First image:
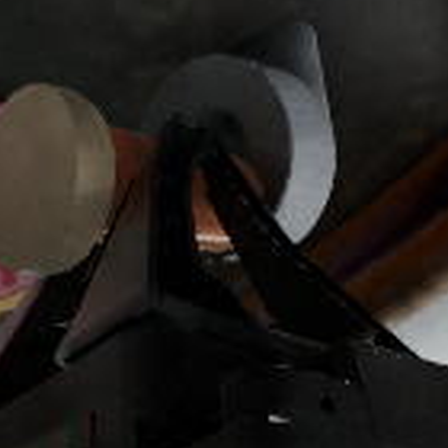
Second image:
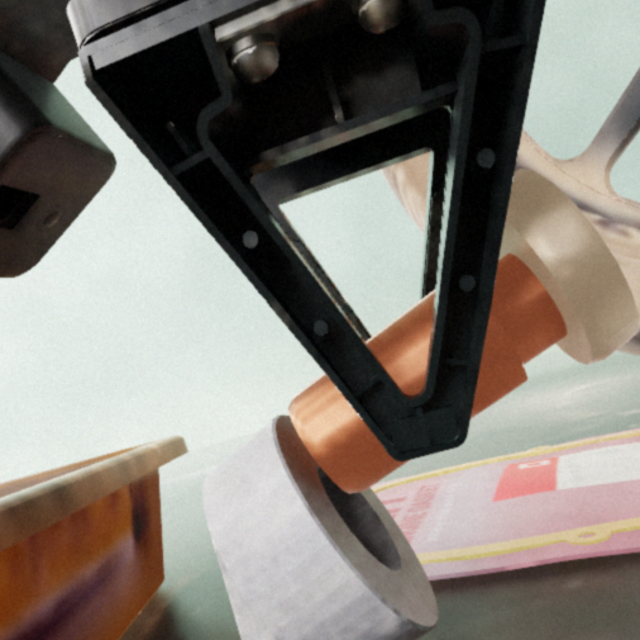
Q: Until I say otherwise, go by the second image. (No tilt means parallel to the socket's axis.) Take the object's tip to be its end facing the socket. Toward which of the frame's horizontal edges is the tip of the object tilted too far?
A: Toward the top edge
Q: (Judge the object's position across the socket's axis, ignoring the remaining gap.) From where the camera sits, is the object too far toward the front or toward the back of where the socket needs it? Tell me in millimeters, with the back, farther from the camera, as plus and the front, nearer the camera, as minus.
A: -5.9 mm
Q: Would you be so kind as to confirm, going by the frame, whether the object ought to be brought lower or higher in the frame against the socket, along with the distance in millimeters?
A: Lower, 17.0 mm
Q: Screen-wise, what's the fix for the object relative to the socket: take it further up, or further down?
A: Take it further down on the screen.
